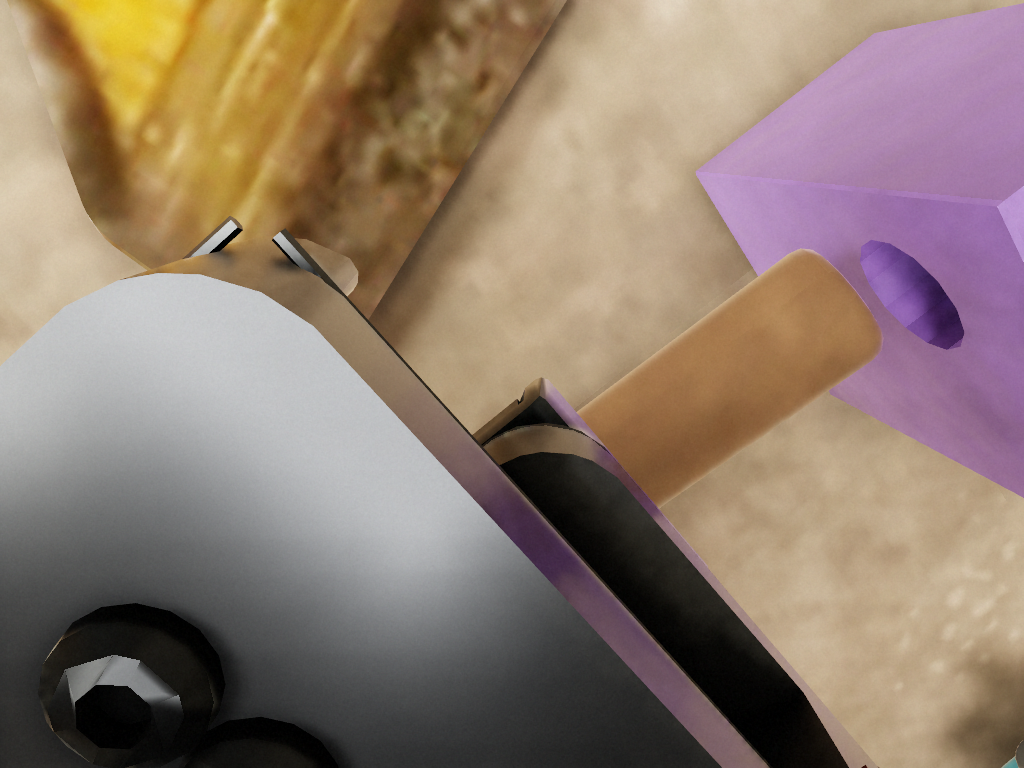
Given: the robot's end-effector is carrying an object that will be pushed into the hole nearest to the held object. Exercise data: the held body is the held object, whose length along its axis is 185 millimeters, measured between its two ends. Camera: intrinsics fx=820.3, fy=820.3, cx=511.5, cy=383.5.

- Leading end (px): (849, 293)
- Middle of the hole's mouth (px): (909, 295)
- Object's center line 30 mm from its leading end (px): (672, 417)
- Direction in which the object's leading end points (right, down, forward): [0.78, -0.59, -0.22]
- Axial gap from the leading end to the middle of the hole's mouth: 8.6 mm
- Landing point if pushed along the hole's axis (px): (898, 255)
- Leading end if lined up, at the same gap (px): (861, 331)

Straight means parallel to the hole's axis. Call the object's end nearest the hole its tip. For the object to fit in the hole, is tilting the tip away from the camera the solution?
Yes

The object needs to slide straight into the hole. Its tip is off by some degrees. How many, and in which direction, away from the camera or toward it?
11 degrees, toward the camera.

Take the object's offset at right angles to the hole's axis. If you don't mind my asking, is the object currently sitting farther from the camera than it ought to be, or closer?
closer

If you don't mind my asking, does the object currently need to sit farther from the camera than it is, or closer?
farther
